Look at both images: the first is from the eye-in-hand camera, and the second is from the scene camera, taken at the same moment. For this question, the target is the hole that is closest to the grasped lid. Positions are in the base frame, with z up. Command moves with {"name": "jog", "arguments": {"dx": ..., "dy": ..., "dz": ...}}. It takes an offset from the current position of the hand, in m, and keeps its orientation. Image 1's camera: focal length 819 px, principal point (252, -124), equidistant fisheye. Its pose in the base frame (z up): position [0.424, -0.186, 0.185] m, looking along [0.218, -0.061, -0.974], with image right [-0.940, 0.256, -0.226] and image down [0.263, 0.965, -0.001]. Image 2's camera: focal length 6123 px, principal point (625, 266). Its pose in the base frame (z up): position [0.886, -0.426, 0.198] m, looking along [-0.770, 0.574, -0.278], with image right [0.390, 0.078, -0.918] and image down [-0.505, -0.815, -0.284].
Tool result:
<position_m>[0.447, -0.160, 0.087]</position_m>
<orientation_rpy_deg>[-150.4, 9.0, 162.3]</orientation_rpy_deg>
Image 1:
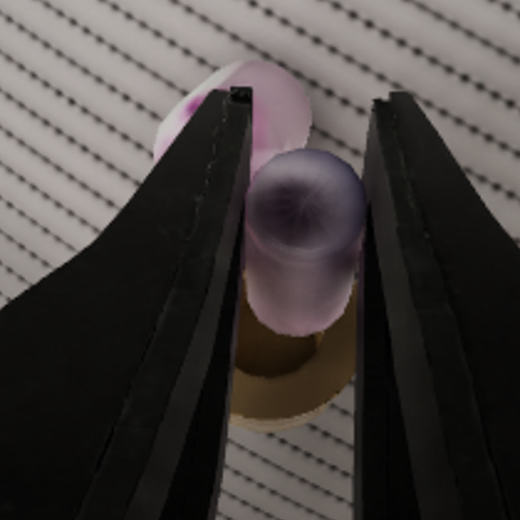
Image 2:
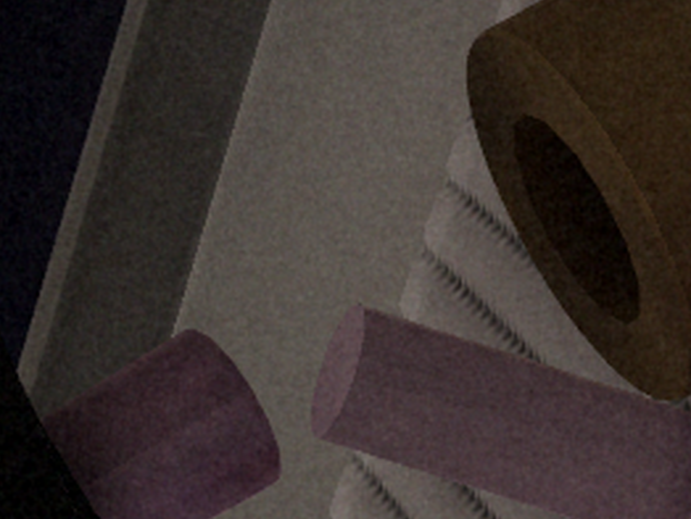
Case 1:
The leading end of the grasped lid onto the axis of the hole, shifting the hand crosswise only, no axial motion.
{"name": "jog", "arguments": {"dx": 0.004, "dy": -0.002, "dz": 0.000}}
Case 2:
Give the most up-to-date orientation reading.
[-150.4, 9.0, 162.3]
